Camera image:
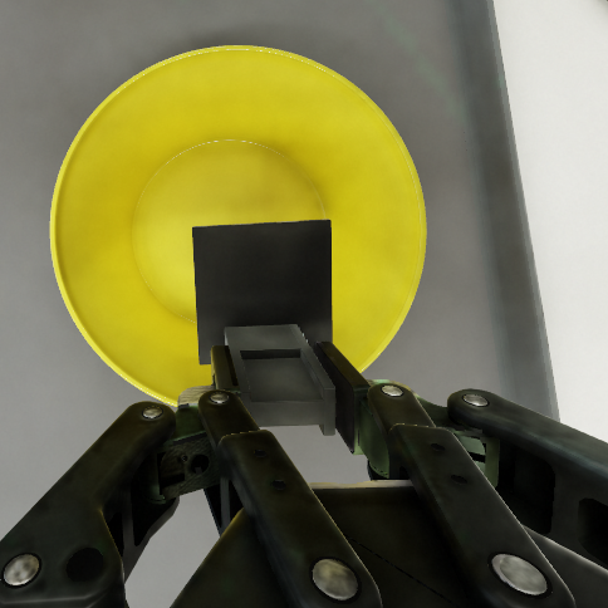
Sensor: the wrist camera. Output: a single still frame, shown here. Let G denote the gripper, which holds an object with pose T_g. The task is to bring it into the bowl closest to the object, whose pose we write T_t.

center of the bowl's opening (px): (226, 227)
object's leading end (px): (261, 290)
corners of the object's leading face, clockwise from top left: (191, 226), (329, 218), (327, 351), (198, 356)
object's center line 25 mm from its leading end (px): (273, 313)
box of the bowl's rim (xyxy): [55, 50, 418, 412]
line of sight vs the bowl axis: 4°
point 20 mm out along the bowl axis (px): (226, 223)
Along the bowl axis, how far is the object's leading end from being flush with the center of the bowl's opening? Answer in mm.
Hard to tell from nearly end-on: probably 0 to 17 mm. A look from the side would settle it.
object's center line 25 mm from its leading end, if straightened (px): (266, 295)
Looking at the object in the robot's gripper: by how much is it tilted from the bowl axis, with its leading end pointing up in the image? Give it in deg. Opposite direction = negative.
16
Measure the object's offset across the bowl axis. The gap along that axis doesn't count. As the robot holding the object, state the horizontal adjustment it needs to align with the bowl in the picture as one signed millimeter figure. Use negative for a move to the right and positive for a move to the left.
+15 mm
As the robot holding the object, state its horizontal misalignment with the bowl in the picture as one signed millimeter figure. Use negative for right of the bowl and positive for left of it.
-15 mm
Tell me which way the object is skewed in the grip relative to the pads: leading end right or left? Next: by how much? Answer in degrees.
1° right
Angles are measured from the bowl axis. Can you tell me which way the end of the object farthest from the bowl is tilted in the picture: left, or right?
Right
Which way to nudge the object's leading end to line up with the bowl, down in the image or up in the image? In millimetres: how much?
29 mm up
